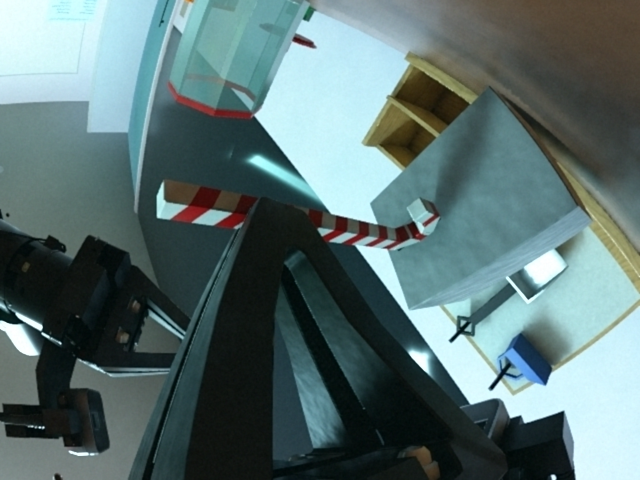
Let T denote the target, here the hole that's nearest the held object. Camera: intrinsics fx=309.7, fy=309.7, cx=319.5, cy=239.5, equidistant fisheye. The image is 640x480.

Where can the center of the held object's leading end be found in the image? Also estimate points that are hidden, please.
(423, 230)
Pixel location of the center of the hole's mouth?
(414, 227)
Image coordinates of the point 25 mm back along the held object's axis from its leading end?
(388, 221)
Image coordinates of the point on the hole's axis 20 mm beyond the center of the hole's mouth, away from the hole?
(383, 222)
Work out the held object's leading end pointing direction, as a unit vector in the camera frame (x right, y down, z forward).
[0.73, 0.10, 0.67]
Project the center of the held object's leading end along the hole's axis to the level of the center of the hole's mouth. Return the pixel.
(431, 231)
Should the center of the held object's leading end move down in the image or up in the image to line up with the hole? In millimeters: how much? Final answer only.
0.8 mm up
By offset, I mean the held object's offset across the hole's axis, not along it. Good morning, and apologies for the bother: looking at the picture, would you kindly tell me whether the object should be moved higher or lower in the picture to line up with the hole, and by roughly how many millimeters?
Higher, by 0.8 mm
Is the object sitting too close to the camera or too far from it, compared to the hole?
Too close
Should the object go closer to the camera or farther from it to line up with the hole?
Farther
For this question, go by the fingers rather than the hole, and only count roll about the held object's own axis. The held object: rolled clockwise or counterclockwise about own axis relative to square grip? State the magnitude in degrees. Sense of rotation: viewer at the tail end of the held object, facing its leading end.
1.8° counterclockwise
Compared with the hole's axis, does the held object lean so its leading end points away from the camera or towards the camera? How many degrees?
8.5° away
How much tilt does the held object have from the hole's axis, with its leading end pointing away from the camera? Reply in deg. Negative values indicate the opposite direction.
8.5
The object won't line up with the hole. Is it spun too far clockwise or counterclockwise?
It's spun 2.5° too far counterclockwise.
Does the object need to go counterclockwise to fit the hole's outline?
No
